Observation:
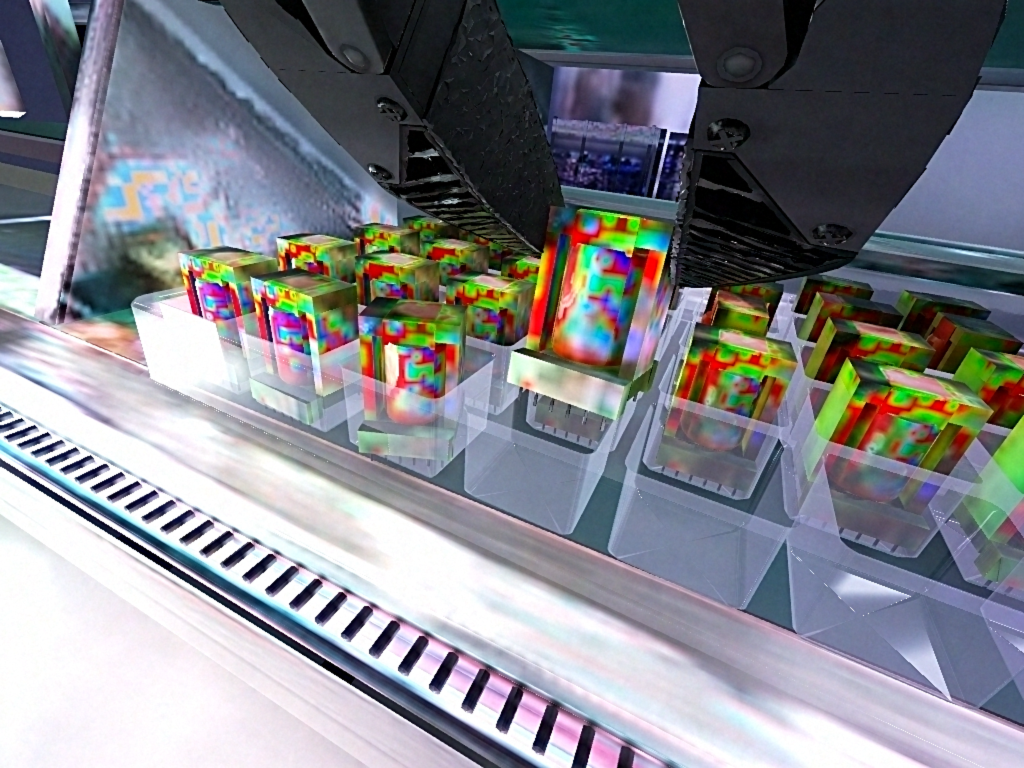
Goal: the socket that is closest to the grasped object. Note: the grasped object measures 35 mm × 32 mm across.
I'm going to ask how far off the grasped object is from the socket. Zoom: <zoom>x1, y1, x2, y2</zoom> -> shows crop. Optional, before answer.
<zoom>350, 80, 790, 520</zoom>
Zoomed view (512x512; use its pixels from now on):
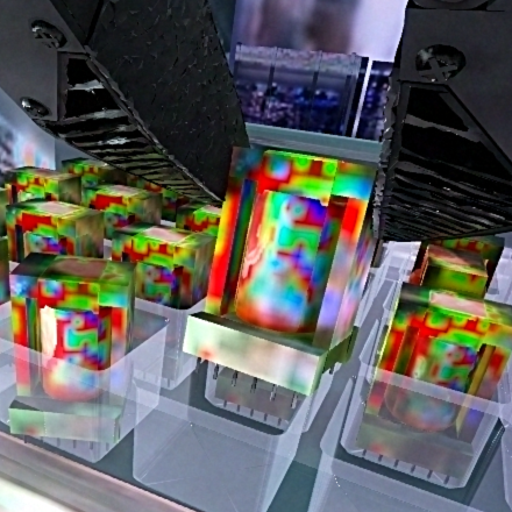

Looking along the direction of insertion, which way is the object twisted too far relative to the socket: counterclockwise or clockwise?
clockwise

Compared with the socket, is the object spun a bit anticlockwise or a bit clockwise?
clockwise

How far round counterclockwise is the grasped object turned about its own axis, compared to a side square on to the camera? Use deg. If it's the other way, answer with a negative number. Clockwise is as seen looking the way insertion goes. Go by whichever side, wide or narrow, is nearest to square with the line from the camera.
-18

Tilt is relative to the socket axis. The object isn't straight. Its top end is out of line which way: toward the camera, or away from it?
away

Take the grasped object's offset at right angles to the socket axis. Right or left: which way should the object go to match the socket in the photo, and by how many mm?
Left, 8.9 mm

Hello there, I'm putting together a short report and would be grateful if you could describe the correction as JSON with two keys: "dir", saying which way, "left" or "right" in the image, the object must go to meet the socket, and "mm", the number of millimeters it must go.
{"dir": "left", "mm": 8.9}

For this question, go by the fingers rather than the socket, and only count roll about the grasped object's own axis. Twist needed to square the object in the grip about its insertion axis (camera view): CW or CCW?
CCW

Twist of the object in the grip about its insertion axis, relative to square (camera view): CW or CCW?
CW

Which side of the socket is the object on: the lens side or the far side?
the lens side

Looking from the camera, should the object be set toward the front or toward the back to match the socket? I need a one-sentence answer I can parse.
It should be set toward the back.

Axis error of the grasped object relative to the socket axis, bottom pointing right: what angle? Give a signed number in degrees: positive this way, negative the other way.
-2

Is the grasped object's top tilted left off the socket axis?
no

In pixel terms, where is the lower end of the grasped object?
(267, 373)

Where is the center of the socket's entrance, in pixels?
(232, 373)

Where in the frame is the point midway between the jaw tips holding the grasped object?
(312, 208)

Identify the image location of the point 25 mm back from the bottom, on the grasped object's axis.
(288, 278)

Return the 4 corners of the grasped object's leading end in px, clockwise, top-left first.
(194, 372), (246, 345), (332, 373), (293, 409)

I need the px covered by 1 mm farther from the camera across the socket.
1.9

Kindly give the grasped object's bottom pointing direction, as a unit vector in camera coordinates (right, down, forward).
[-0.16, 0.93, 0.34]

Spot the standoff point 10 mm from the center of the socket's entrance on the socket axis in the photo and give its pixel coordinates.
(237, 340)

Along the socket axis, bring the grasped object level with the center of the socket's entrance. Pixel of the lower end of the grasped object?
(264, 385)

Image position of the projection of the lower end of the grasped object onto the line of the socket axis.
(234, 361)

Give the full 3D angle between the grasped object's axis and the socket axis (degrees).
9
